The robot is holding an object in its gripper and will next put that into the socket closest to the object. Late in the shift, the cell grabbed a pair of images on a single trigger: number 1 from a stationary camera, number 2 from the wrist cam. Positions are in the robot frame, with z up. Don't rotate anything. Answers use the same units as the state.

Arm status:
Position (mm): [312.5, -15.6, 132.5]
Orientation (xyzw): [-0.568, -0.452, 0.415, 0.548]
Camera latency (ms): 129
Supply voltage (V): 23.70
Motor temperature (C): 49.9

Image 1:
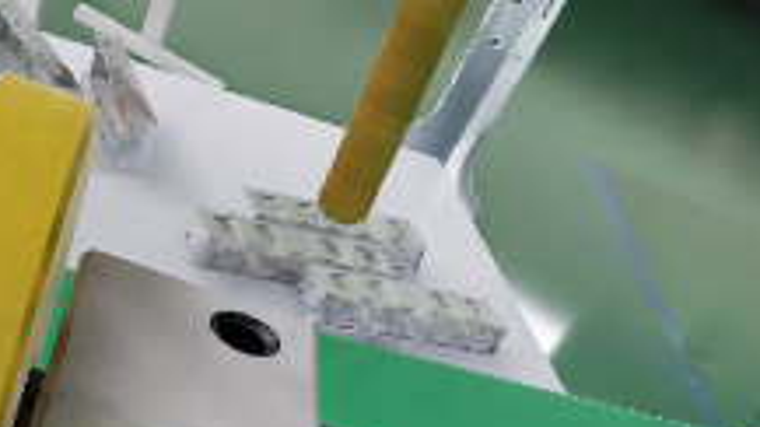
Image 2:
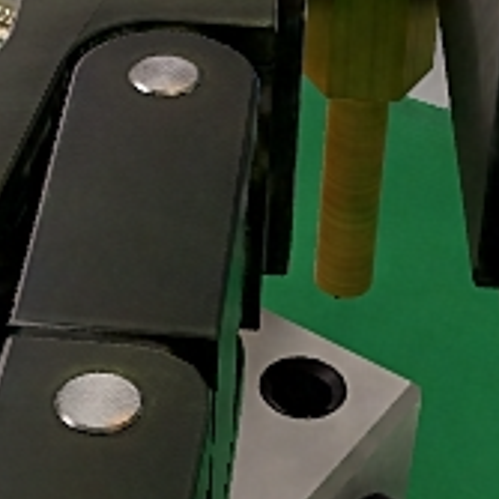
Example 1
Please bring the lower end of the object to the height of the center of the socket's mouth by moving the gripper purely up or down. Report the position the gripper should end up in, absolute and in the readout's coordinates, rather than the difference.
[312.5, -15.6, 117.7]

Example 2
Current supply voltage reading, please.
23.70 V
